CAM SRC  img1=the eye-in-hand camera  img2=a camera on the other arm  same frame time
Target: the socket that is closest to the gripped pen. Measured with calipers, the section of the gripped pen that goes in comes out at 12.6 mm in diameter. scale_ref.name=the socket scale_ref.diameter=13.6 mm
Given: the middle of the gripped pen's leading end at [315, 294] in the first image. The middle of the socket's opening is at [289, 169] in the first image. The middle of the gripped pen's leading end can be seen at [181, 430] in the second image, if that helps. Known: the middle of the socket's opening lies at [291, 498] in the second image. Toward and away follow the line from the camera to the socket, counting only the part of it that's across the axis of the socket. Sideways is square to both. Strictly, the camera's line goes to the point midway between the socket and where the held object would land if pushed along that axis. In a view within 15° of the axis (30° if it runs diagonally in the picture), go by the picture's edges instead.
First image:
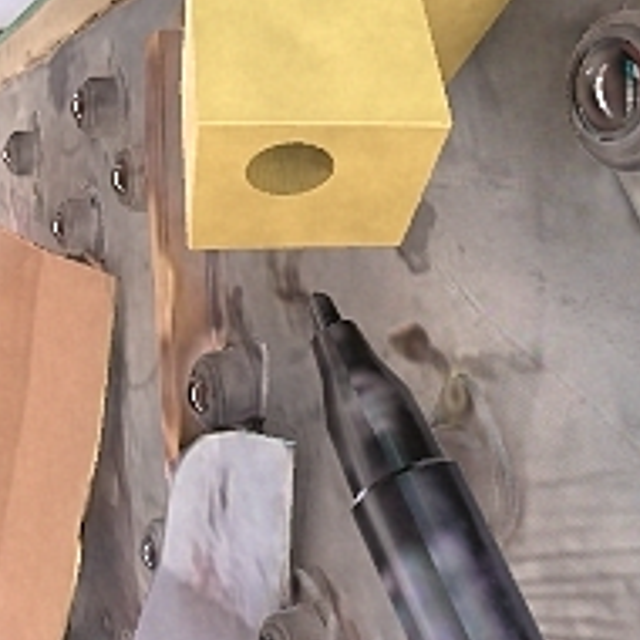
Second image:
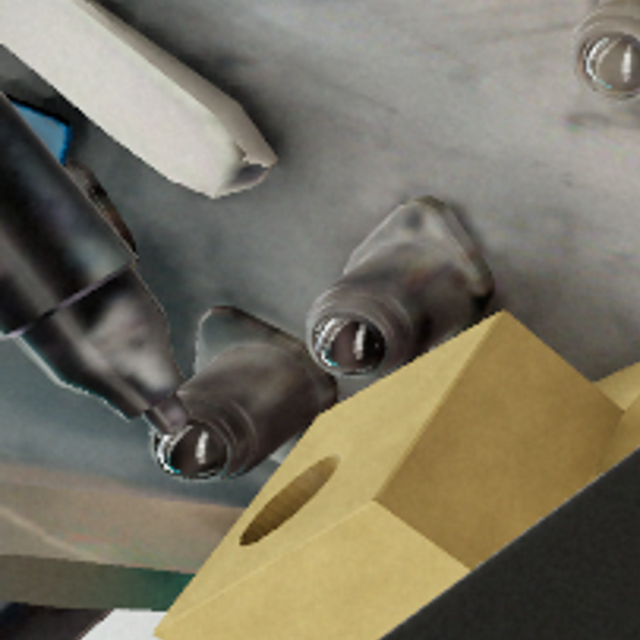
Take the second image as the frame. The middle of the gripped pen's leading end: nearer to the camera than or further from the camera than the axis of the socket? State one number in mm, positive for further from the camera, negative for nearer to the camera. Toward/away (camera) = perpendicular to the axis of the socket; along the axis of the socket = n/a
2.3
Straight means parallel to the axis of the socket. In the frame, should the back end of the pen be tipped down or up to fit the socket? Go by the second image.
down
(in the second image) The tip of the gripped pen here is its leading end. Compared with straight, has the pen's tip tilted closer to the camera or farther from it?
Closer to the camera.
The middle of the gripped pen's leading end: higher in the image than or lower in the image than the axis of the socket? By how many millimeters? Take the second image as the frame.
lower, 0.7 mm
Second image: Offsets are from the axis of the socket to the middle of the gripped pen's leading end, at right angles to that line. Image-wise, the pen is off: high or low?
Low
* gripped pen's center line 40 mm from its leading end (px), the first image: [436, 555]
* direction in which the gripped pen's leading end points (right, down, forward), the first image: [-0.39, -0.82, 0.42]
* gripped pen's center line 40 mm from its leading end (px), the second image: [35, 255]
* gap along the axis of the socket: 22.9 mm
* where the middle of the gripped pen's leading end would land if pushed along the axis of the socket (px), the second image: [282, 501]
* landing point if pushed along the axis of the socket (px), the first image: [298, 161]
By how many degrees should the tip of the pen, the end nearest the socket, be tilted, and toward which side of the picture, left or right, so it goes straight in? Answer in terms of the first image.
15° to the right
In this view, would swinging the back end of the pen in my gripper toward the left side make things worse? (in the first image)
No
